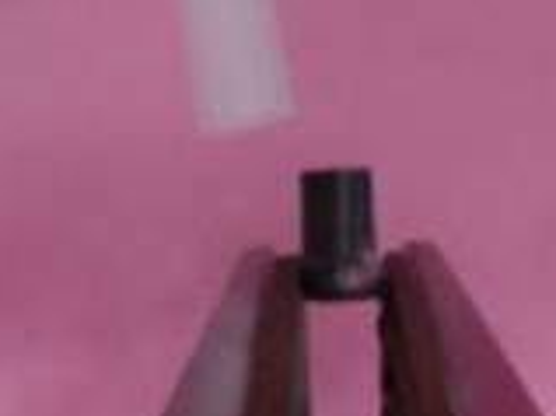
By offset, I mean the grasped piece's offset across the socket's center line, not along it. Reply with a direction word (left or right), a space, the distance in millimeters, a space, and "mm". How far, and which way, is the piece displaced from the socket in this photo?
right 7 mm
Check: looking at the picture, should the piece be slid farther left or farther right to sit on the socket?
Farther left
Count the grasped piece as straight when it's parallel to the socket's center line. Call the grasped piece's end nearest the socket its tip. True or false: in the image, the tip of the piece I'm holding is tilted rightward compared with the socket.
True
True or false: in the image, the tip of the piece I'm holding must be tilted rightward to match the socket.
False
